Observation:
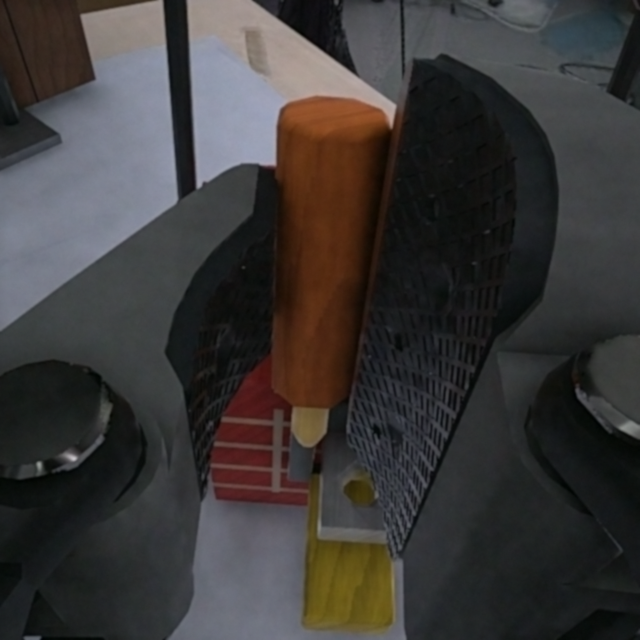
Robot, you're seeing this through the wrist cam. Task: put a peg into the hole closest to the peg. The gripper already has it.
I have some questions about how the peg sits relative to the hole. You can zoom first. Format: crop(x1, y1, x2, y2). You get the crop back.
crop(200, 340, 430, 570)
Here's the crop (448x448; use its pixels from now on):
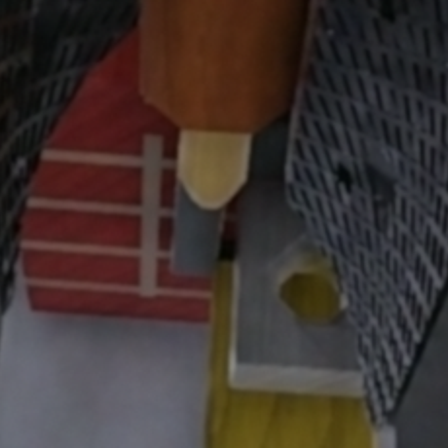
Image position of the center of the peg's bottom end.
(210, 195)
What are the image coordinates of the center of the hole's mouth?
(315, 282)
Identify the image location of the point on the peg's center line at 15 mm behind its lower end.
(219, 82)
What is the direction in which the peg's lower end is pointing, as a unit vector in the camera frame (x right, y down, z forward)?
[-0.07, 0.77, 0.63]
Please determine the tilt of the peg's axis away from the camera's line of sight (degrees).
39
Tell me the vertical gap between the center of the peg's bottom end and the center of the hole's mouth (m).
0.0146
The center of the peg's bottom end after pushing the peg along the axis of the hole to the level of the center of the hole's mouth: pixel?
(202, 261)
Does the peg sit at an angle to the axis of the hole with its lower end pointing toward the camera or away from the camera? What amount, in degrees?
11° toward
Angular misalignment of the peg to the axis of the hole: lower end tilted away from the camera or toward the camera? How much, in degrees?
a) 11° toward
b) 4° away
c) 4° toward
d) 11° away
a
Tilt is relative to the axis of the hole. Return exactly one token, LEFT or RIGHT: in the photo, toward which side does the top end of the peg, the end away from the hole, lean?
LEFT
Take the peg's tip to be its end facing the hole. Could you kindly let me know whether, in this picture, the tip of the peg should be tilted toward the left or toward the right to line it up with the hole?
The tip should be tilted toward the left.
